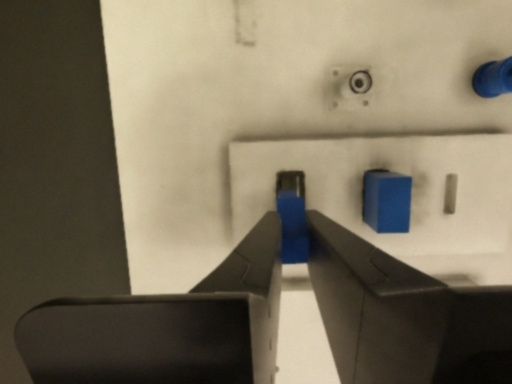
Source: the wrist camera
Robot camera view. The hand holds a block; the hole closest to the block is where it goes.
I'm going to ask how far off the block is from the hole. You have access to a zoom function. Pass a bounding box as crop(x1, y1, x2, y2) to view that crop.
crop(230, 150, 370, 290)
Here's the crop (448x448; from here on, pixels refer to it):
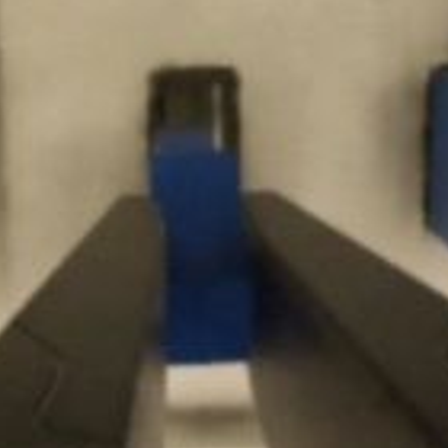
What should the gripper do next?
Tilt the block's rear end 14° up in the image, pivoting on its leading end. Shift the block 2.0 mm right and 2.3 mm up in the image. Then guide it straight in.
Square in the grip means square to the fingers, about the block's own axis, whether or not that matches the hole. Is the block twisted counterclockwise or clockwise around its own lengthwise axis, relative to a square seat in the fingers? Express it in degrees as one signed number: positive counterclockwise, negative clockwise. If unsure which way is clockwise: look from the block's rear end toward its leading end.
1
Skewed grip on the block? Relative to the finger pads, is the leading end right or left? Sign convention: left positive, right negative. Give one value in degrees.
0
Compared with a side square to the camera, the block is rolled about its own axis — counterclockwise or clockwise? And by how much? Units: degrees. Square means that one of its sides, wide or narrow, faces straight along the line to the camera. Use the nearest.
clockwise, 7°
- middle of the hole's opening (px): [194, 158]
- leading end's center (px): [185, 196]
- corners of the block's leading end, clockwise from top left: [155, 127], [210, 124], [212, 261], [160, 263]
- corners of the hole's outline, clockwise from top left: [164, 85], [222, 84], [223, 230], [166, 231]
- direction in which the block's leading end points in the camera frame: [0.01, -0.41, 0.91]
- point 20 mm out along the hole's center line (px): [208, 194]
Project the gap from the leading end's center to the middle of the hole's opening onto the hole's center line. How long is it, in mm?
Can't tell exactly when looking along the axis: roughly 9 to 23 mm. A side view would help.
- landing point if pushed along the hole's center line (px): [178, 176]
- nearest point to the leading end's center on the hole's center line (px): [201, 177]
